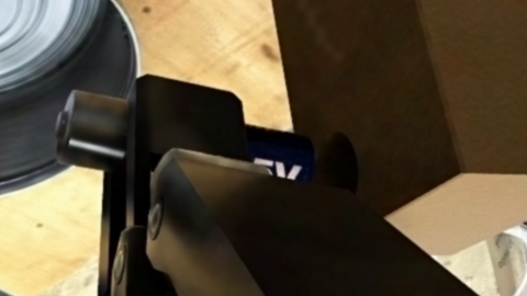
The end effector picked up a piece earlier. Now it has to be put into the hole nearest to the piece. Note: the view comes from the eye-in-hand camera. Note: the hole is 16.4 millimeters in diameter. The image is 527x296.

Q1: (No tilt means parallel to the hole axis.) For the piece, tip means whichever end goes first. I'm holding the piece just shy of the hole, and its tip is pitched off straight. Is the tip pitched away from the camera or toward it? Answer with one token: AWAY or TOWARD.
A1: TOWARD

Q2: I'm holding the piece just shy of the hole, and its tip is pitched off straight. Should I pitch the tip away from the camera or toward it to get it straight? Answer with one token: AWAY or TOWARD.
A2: AWAY

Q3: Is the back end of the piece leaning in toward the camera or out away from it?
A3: away

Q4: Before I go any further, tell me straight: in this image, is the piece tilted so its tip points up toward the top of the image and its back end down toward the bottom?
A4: No

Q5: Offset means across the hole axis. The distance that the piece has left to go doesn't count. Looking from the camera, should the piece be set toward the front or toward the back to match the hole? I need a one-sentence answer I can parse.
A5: It should be set toward the front.

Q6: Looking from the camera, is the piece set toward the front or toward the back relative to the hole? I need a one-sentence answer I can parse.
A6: It is set toward the back.
